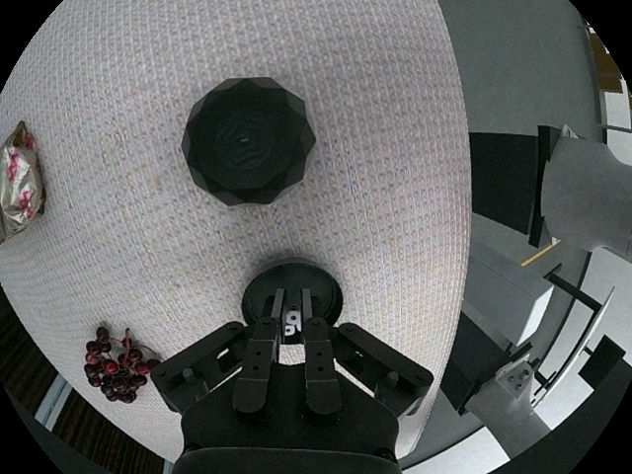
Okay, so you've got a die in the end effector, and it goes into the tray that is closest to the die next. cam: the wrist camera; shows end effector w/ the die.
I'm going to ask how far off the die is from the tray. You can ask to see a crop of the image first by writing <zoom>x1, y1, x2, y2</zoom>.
<zoom>180, 230, 370, 420</zoom>
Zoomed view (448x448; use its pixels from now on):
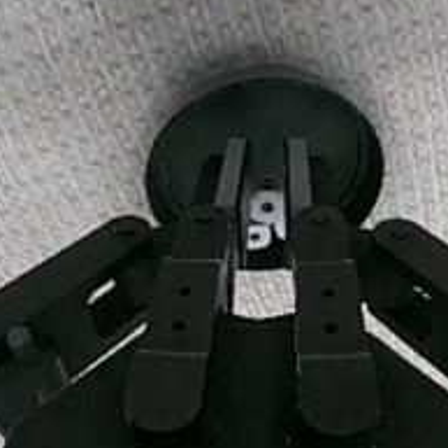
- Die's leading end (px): (268, 191)
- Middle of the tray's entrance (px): (267, 187)
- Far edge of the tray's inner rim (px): (282, 267)
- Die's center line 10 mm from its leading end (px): (267, 205)
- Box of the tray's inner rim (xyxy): [148, 81, 381, 269]
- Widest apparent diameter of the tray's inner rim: 235 px
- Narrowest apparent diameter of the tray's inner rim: 186 px
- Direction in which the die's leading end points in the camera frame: [-0.05, -0.17, 0.98]
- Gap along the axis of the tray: 1.4 mm
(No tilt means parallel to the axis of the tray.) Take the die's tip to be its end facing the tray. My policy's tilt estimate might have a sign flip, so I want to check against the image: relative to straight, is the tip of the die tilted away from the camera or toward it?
The tip is tilted away from the camera.
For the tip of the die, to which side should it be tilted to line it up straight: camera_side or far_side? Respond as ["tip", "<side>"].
["tip", "camera_side"]
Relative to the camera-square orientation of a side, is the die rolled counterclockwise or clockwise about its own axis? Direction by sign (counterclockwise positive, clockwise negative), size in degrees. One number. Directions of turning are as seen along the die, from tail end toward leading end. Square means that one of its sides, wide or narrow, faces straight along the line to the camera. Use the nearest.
2.5
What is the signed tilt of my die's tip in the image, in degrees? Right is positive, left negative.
6.8°
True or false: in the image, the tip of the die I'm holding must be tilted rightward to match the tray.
False
